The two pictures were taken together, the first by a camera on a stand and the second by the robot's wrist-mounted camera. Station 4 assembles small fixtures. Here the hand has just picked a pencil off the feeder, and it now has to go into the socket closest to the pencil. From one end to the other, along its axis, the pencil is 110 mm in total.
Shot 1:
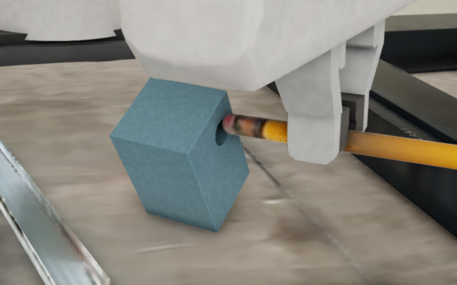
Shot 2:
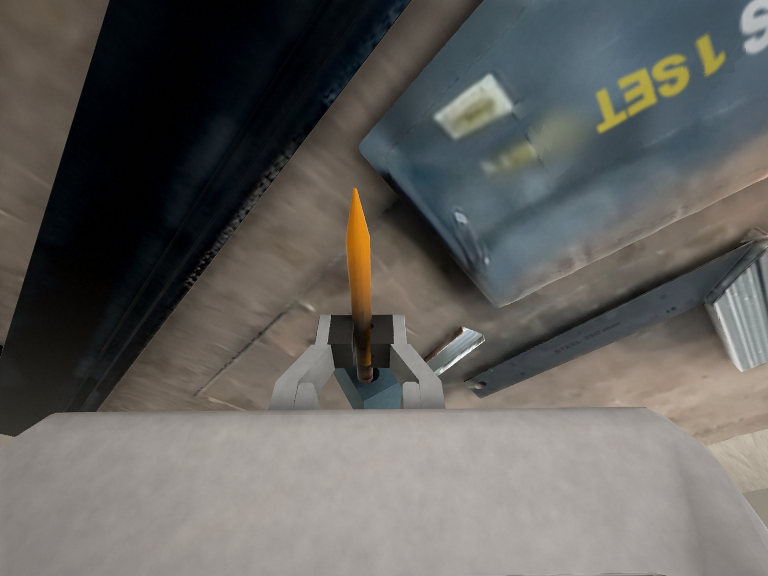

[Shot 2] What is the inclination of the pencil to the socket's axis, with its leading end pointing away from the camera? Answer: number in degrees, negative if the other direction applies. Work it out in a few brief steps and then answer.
If it were straight, the pencil would be seen about 33° from end-on
It's seen about 29° from end-on
Its rear end leans 33 - 29 = 4° toward the camera, so its leading end points away from the camera
So: 4

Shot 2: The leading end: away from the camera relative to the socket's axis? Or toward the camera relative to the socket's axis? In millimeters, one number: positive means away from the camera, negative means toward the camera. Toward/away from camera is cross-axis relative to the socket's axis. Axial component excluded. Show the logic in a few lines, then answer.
Shot 2: leading end at x=365, y=378, socket at x=369, y=373
Shot 1: leading end at x=225, y=123, socket at x=222, y=132
Let g be the gap along the axis, d the offset away from shot 2's camera, and s the offset to the right in shot 2
s ≈ -2.3 mm
In shot 2 it looks -2.4 mm out along the axis: 0.55 g + 0.83 d + 0.01 s = -2.4
In shot 1 it looks 0.7 mm out along the axis: 0.9 g + 0.19 d - 0.38 s = 0.7
Solving: g = 0.5 mm, d = -3.2 mm
So: -3.2
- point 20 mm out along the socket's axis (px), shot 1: x=267, y=142
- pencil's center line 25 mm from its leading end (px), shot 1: x=283, y=131
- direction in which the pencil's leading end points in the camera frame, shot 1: [-0.88, -0.14, 0.45]
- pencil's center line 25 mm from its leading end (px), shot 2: x=364, y=352
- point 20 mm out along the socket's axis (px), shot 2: x=368, y=351
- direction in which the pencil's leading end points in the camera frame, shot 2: [-0.01, 0.71, 0.70]
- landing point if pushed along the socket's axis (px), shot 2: x=365, y=379
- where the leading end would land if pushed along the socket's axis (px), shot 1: x=224, y=122
